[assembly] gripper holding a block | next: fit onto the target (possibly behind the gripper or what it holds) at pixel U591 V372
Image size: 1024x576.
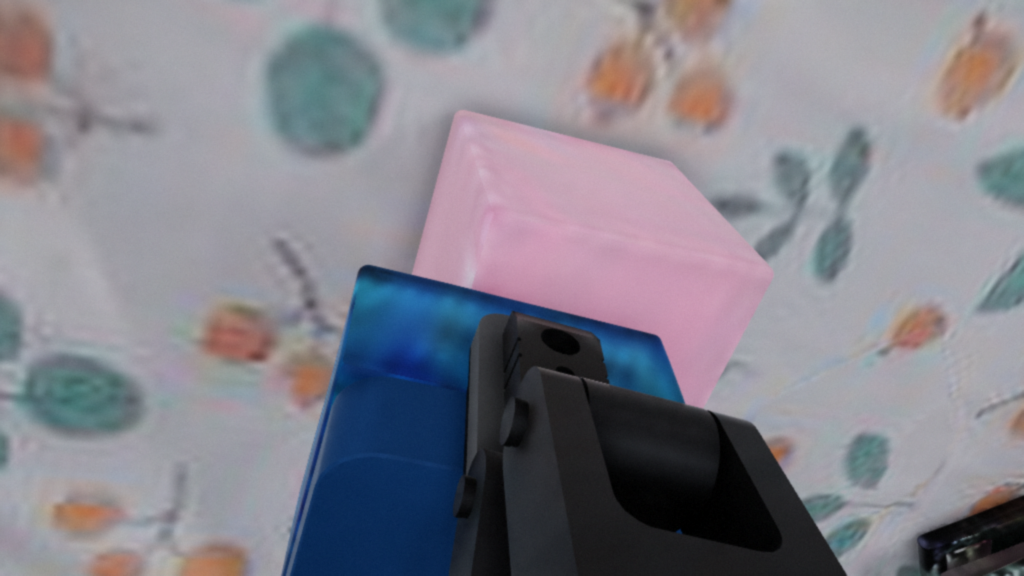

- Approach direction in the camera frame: [-0.18, -0.52, 0.84]
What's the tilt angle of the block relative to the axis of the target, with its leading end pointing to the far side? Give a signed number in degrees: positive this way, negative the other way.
2.1
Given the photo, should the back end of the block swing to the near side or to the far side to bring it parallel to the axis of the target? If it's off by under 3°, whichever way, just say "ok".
ok
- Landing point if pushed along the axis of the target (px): (465, 384)
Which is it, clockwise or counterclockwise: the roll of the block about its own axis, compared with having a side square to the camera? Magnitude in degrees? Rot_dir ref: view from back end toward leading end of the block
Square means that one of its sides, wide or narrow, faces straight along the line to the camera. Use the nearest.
Clockwise, 18.4°
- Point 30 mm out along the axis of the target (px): (630, 463)
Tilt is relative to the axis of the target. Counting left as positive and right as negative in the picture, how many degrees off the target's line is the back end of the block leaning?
6.0°
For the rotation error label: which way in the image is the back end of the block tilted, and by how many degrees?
Left, 6.0°
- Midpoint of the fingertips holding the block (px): (476, 480)
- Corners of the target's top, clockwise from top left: (493, 213), (781, 271), (663, 490), (413, 467)
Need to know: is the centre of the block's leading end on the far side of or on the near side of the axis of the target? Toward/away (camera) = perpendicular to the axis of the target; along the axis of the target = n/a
Near side
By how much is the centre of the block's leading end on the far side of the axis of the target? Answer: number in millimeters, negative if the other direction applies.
-8.2
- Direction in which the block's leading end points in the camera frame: [-0.07, -0.52, 0.85]
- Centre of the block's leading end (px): (471, 416)
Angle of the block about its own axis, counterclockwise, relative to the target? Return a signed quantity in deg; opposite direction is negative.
-1.5
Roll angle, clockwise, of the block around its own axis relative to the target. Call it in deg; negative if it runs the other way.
1.5
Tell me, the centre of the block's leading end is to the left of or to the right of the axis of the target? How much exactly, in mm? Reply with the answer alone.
Left, 29.0 mm
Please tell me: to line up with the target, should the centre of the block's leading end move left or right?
Right
